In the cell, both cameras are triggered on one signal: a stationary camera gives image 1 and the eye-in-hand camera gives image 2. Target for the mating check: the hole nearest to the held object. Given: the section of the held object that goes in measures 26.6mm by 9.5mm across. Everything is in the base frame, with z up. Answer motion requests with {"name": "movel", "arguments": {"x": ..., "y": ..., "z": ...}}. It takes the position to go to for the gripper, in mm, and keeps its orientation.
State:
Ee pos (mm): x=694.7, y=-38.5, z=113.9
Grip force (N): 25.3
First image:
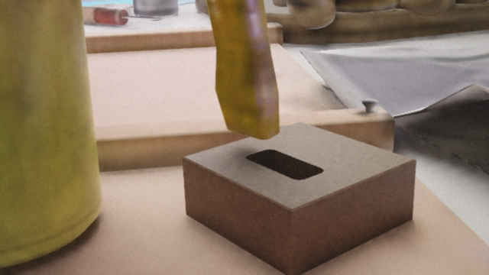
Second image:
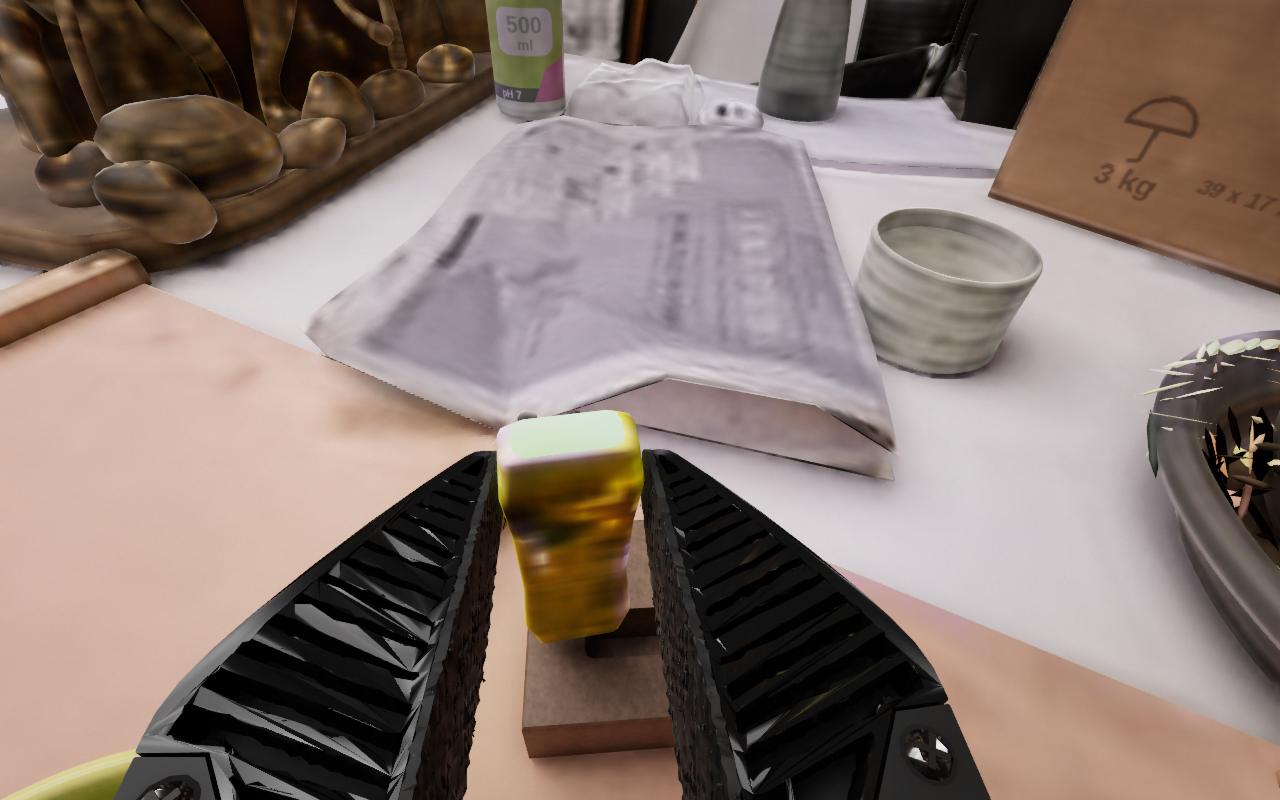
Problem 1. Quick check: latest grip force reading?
25.3 N
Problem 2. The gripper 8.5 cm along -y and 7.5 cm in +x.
{"name": "movel", "arguments": {"x": 769.7, "y": -123.5, "z": 113.9}}
